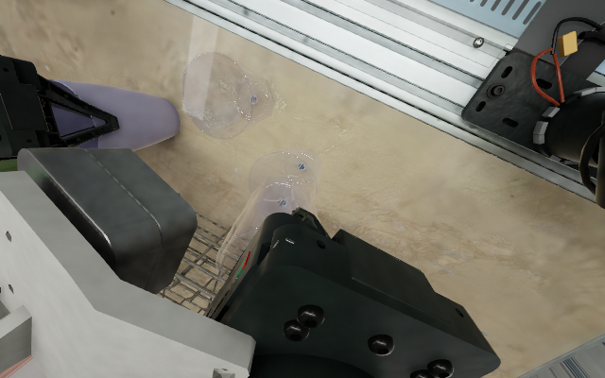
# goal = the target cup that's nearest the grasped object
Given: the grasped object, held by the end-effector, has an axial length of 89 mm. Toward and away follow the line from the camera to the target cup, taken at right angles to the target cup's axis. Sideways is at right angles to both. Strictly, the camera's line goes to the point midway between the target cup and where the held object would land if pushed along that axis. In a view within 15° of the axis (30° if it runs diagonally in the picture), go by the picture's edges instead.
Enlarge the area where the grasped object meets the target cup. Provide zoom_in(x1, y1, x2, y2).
zoom_in(220, 120, 380, 280)
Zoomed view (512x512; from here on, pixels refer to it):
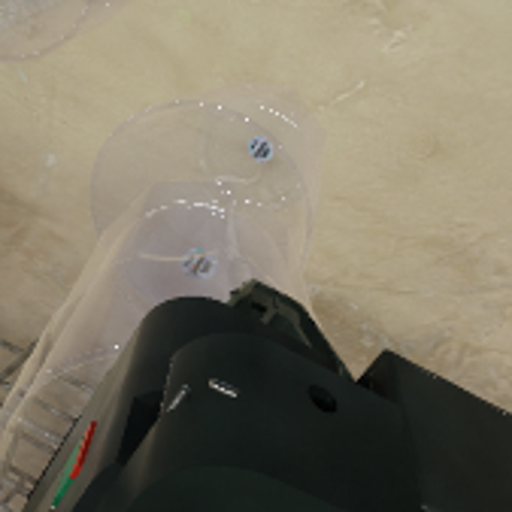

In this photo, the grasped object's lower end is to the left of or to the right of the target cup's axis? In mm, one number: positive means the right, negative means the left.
9.8

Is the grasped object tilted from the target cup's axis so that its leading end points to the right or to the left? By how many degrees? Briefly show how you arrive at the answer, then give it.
Leading end at (199, 258)
10 mm back along its center line: (197, 275)
If it were straight, that would be at (188, 271)
The difference has a component of 9.4 px to the right
At about 3.09 px/mm, that's 9.4 / 3.09 = 3.0 mm
Its back end leans asin(3.0 / 10) = 17° that way, so its leading end points to the left
Answer: 17 degrees left

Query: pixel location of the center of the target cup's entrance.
(196, 218)

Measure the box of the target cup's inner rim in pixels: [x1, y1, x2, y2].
[93, 108, 304, 316]

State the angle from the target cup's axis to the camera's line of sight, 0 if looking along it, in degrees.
30

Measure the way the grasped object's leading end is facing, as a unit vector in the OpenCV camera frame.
[-0.02, -0.52, 0.86]

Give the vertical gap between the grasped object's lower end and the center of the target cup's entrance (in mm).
12.2

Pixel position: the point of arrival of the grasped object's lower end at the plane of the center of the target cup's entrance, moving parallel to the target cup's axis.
(211, 243)

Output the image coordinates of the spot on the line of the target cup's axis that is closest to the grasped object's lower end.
(183, 231)
